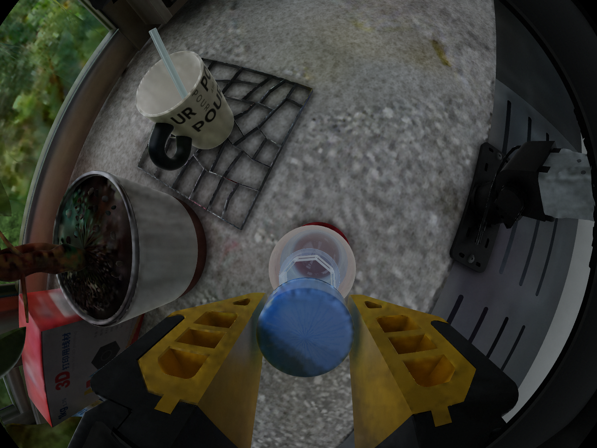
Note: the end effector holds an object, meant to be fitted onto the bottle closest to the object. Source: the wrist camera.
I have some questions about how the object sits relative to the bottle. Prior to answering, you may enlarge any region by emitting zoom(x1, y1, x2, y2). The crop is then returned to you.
zoom(210, 220, 370, 380)
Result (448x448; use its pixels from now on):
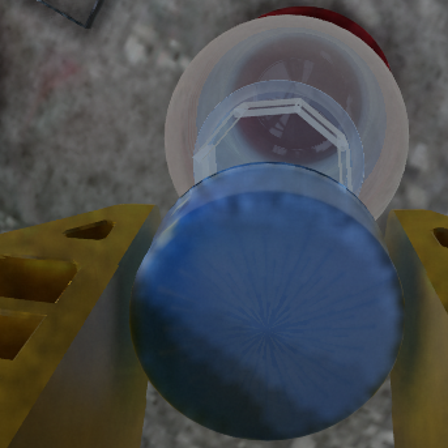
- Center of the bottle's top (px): (272, 184)
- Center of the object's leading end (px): (268, 276)
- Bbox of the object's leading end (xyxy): [150, 159, 387, 380]
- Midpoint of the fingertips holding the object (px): (269, 235)
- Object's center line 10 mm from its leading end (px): (267, 301)
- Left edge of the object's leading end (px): (150, 273)
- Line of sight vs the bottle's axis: 11°
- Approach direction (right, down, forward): [0.09, 0.07, 0.99]
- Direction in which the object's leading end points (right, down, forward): [0.04, 0.06, 1.00]
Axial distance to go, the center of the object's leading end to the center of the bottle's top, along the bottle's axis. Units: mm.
Can't tell exactly from nearly end-on: probably 8 to 20 mm. A look from the side would help.
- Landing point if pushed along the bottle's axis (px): (275, 242)
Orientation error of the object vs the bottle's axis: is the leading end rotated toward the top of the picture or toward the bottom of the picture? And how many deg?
1° up
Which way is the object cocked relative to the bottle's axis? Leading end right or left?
Left
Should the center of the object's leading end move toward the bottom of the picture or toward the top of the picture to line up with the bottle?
Up
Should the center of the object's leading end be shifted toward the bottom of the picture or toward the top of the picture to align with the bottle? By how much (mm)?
9.5 mm up
